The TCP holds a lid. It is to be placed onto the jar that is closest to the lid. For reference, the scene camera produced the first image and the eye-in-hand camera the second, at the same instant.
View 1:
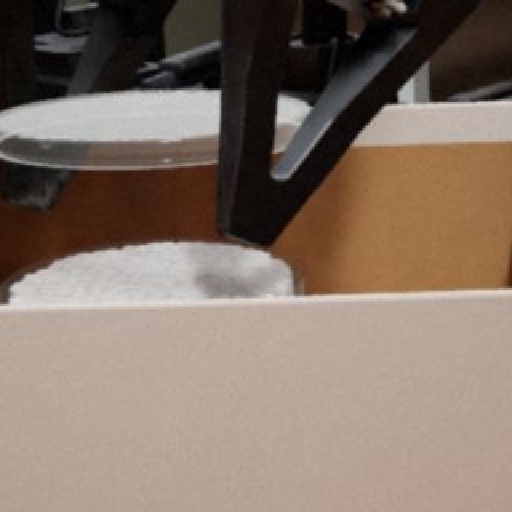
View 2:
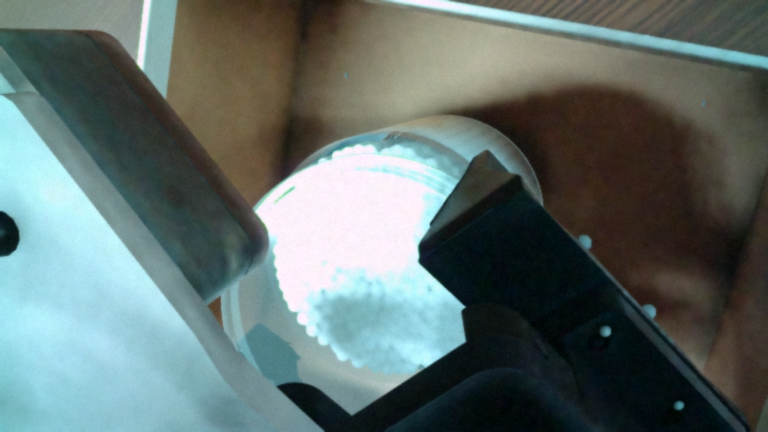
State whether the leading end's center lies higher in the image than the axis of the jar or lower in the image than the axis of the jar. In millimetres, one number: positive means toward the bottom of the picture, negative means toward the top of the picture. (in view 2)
3.5

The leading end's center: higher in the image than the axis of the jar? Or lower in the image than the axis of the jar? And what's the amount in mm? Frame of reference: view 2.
3.5 mm lower

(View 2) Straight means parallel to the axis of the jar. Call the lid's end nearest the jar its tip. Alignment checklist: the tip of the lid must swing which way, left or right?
right

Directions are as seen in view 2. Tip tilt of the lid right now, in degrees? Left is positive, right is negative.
+2.8°

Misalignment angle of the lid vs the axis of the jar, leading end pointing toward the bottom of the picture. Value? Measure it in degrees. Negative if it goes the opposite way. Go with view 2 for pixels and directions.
-1.4
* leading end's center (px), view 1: (152, 138)
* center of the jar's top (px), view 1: (150, 280)
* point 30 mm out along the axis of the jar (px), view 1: (141, 163)
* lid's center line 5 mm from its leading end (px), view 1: (151, 118)
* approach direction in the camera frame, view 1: [0.04, 0.95, 0.31]
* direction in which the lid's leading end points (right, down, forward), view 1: [0.02, 0.97, 0.26]
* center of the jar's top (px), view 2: (380, 262)
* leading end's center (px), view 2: (376, 313)
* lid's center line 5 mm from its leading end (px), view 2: (370, 320)
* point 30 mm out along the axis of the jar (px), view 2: (342, 291)
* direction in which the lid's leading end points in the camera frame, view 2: [0.27, -0.22, 0.94]
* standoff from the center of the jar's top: 33.6 mm
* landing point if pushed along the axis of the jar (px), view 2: (414, 277)
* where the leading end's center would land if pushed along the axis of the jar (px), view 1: (163, 267)
